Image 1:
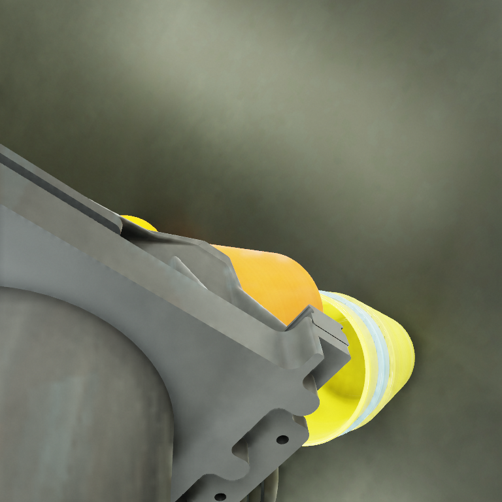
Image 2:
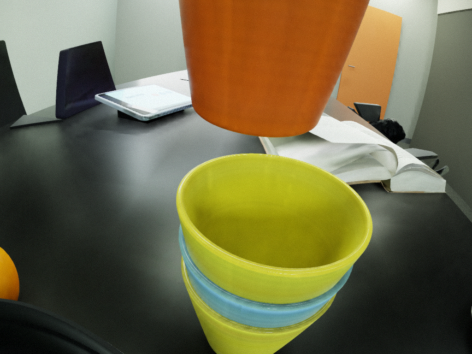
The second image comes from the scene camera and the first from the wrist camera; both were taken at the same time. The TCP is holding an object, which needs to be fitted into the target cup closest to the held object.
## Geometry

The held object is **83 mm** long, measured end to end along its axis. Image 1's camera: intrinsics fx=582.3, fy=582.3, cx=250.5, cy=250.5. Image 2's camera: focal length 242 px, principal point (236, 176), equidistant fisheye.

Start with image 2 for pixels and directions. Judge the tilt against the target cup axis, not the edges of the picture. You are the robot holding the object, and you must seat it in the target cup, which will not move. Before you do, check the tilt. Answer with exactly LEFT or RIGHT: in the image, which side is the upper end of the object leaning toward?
RIGHT
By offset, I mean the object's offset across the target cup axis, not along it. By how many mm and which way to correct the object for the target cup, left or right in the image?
15 mm right
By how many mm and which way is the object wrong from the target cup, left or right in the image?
15 mm left
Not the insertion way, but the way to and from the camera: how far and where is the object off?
23 mm too far from the camera
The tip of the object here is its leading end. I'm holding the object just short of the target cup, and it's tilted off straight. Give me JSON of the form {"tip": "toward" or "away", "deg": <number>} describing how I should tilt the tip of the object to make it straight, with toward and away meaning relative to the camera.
{"tip": "toward", "deg": 11}
